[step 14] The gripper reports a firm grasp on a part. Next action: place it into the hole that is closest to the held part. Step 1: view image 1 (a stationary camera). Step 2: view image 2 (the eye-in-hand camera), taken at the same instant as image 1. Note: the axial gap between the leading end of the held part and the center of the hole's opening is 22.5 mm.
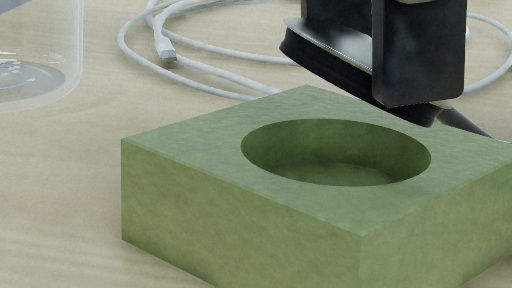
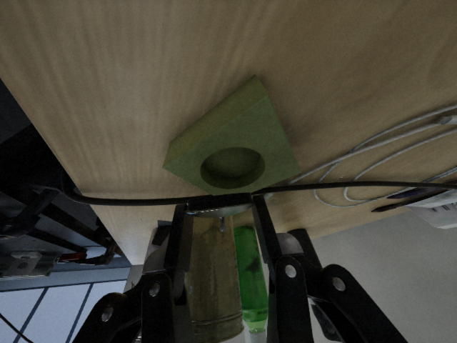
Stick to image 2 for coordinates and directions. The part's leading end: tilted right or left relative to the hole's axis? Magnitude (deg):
1° left

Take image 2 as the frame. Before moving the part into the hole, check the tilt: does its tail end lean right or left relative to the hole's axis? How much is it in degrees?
1° right

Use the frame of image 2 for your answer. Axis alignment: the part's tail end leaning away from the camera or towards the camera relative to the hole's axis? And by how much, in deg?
26° away

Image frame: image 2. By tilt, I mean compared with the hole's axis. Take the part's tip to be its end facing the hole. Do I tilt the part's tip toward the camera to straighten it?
No.

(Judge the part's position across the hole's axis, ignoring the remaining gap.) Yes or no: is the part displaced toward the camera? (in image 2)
Yes

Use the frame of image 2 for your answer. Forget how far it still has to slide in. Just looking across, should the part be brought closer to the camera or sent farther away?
farther away
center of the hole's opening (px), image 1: x=335, y=149
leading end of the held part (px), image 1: x=354, y=87
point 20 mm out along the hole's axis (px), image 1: x=340, y=83
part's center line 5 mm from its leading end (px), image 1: x=363, y=70
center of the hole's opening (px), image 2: x=232, y=171
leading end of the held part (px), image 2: x=219, y=196
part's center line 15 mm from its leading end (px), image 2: x=222, y=217
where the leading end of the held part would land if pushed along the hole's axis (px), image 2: x=218, y=172
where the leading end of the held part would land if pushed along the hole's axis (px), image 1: x=348, y=165
